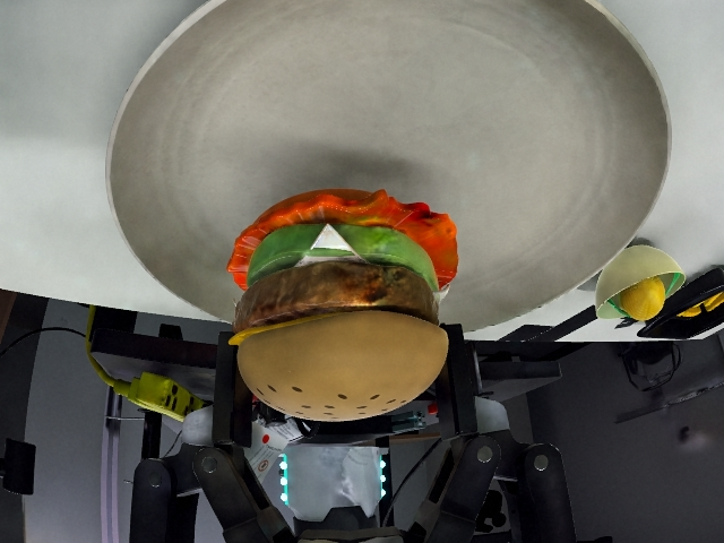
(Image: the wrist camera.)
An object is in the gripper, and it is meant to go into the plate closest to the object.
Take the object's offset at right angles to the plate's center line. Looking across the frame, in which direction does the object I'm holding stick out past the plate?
To the left.
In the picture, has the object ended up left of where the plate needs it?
Yes
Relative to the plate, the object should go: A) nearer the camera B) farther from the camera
B
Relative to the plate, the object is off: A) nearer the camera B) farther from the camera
A
